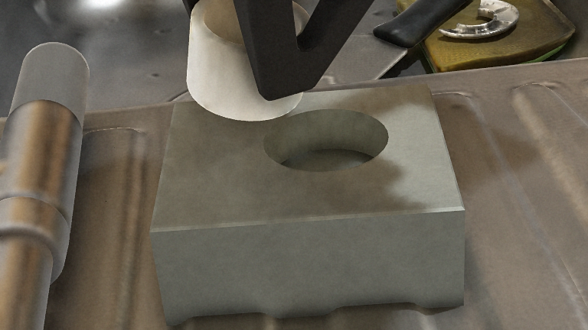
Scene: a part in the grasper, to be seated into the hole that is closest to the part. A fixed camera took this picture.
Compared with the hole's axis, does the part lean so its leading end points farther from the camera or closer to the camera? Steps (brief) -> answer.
If it were straight, the part would be seen about 64° from end-on
It's seen about 55° from end-on
Its rear end leans 64 - 55 = 9° closer to the camera, so its leading end points farther from the camera
So: Farther
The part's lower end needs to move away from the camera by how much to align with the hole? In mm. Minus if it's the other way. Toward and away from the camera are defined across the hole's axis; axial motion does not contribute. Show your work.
Leading end at (244, 87), hole at (325, 138)
Gap along the axis ≈ 11.4 mm
Pushed straight in, it lands at (249, 126)
Its miss has a component of 18.8 px farther from the camera
Scale that way ≈ 1.92 px/mm
Offset = 18.8 / 1.92 = 9.8 mm
So: -9.8
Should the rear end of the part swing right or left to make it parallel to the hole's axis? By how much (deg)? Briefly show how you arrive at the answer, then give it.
Leading end at (244, 87)
10 mm back along its center line: (248, 54)
If it were straight, that would be at (240, 51)
The difference has a component of 7.7 px right
At about 4.06 px/mm, that's 7.7 / 4.06 = 1.9 mm
Its rear end leans asin(1.9 / 10) = 11° that way, so its leading end points left
So: 11° left
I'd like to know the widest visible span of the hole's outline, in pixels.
125
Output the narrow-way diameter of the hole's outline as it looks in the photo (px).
62
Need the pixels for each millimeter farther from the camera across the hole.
2.0
